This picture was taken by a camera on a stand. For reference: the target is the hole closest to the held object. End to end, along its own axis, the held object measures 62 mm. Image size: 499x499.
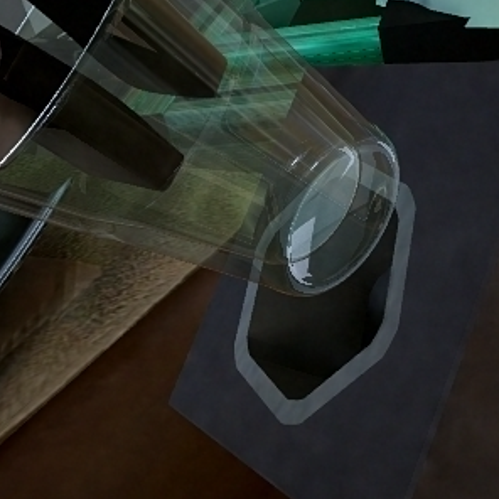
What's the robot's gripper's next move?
Tilt the held object's rear end 5 degrees toward the bottom of the picture, pivoting on its leading end. Move the held object 14 mm toward the bottom of the picture and 1 mm further from the camera. Then guide it straight in.
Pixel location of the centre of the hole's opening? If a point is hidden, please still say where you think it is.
(317, 282)
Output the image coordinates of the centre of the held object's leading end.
(338, 214)
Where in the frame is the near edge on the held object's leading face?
(388, 232)
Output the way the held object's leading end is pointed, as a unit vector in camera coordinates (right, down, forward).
[0.70, 0.45, 0.56]
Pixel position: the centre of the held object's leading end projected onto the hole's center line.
(307, 278)
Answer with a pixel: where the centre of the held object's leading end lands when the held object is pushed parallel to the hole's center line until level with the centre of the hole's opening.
(347, 219)
